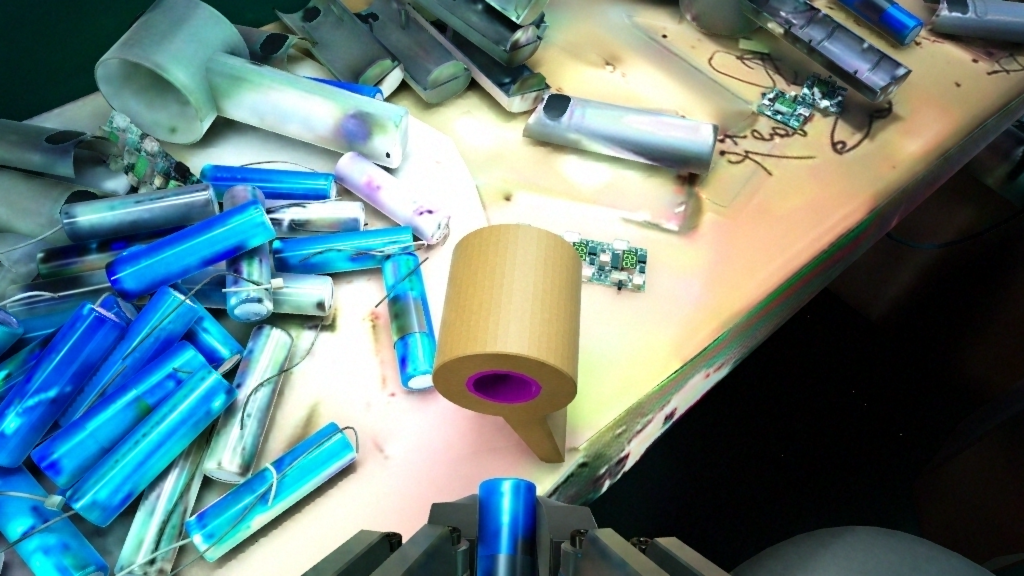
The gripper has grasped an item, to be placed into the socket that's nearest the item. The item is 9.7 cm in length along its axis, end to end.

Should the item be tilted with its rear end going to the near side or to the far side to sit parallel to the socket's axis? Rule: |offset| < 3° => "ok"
near side
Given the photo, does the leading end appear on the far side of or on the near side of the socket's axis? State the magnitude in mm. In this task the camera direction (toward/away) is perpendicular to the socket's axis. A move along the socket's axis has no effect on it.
far side, 0.2 mm
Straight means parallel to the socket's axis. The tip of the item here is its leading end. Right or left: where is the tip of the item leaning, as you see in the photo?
left
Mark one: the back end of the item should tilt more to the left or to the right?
left
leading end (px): [507, 484]
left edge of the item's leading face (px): [478, 483]
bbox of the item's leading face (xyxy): [478, 476, 536, 491]
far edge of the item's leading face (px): [506, 491]
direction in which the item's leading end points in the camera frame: [0.02, -0.87, 0.50]
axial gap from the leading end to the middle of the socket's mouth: 32.3 mm
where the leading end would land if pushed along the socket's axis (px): [516, 389]
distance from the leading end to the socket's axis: 4.2 mm
